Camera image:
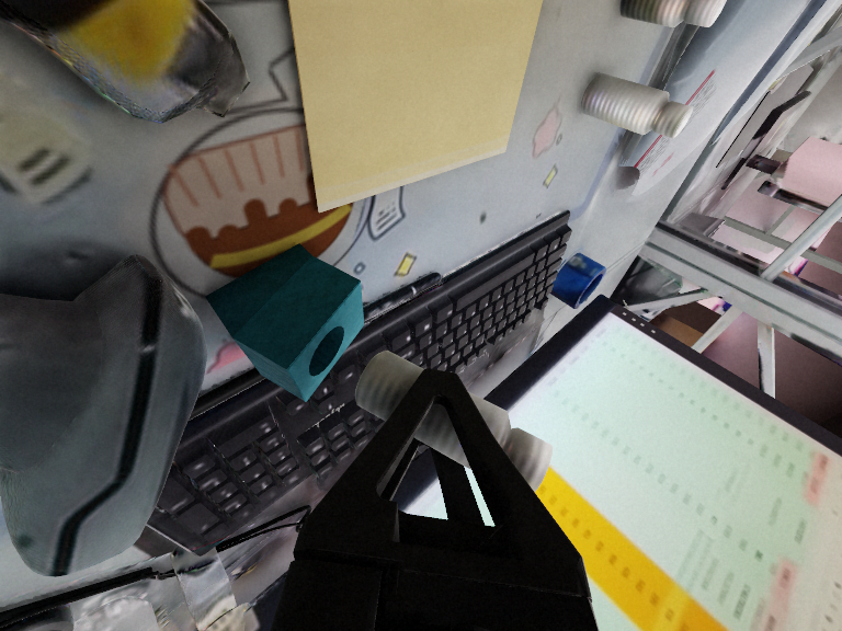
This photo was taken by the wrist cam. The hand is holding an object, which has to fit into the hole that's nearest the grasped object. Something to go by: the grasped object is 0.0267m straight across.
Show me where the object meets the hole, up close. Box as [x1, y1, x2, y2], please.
[180, 181, 630, 631]
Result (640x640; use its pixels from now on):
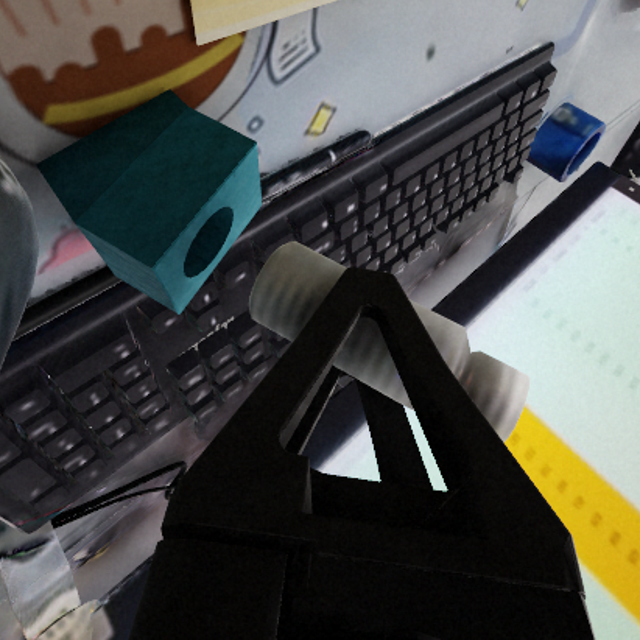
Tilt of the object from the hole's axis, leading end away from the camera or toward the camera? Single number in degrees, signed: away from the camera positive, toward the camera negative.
5
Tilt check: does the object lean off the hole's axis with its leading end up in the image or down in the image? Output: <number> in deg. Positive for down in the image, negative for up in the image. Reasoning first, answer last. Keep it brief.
Leading end at (270, 277)
50 mm back along its center line: (417, 356)
If it were straight, that would be at (414, 359)
The difference has a component of 3.8 px up in the image
At about 3.54 px/mm, that's 3.8 / 3.54 = 1.1 mm
Its tail end leans asin(1.1 / 50) = 1° that way, so its leading end points down in the image
Answer: 1
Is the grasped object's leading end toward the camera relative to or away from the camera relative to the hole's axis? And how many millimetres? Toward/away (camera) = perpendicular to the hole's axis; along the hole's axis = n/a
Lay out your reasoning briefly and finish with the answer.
Leading end at (270, 277), hole at (209, 242)
Gap along the axis ≈ 27.5 mm
Pushed straight in, it lands at (197, 236)
Its miss has a component of 13.4 px toward the camera
Scale that way ≈ 1.1 px/mm
Offset = 13.4 / 1.1 = 12.2 mm
Answer: toward, 12.2 mm
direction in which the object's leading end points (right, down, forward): [-0.88, -0.41, 0.25]
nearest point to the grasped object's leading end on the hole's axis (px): (277, 280)
